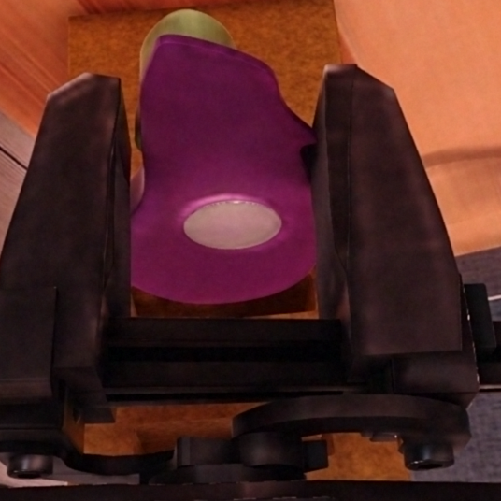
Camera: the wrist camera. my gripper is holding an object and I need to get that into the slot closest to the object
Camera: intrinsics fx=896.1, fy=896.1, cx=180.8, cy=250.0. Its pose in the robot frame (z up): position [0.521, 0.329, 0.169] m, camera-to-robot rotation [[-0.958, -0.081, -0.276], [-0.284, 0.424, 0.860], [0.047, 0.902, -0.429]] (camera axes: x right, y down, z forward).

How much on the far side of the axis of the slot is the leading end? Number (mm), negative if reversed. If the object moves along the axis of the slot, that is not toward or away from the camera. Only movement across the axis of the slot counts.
-2.3

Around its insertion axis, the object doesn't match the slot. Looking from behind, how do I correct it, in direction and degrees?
Counter-clockwise by 2°

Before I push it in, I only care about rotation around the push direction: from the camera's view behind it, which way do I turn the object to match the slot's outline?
Counterclockwise

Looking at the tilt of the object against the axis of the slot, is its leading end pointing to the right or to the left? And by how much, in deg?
1 degree right

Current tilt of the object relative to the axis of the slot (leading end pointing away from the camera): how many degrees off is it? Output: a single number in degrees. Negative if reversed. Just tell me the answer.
-1

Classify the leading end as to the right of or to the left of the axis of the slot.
Left

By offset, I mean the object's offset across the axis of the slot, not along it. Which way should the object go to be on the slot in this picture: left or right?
right

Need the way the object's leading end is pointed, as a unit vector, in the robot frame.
[-0.36, 0.93, 0.02]

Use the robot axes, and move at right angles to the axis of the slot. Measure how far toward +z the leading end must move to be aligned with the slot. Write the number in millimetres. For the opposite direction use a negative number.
-2.3

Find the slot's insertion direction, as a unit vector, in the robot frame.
[-0.34, 0.94, 0.00]
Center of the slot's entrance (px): [221, 298]
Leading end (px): [217, 286]
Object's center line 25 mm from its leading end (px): [212, 235]
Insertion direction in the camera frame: [0.06, 0.43, 0.90]
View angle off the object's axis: 24 degrees
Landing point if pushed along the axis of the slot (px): [218, 307]
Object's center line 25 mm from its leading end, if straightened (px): [213, 237]
